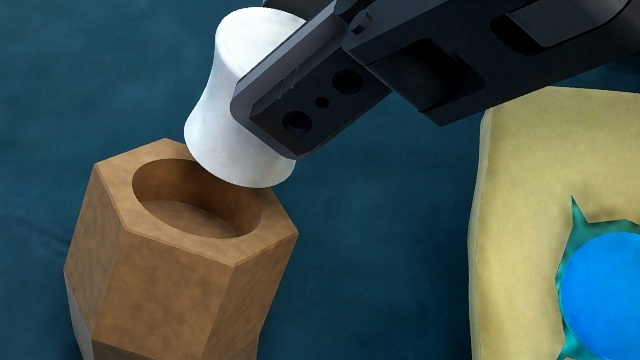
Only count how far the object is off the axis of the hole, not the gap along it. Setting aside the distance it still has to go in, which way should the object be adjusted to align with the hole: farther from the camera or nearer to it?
Nearer
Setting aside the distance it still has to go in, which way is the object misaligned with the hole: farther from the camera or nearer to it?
Farther
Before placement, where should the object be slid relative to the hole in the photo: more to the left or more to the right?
It should be slid more to the left.
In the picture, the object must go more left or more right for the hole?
More left
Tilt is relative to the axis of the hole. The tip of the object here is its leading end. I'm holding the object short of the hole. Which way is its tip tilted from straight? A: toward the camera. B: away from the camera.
B
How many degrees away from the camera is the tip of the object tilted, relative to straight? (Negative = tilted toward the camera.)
12°
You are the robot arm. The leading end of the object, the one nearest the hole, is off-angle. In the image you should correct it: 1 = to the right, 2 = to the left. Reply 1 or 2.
1
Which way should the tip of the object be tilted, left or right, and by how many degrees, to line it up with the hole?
Right, 4 degrees
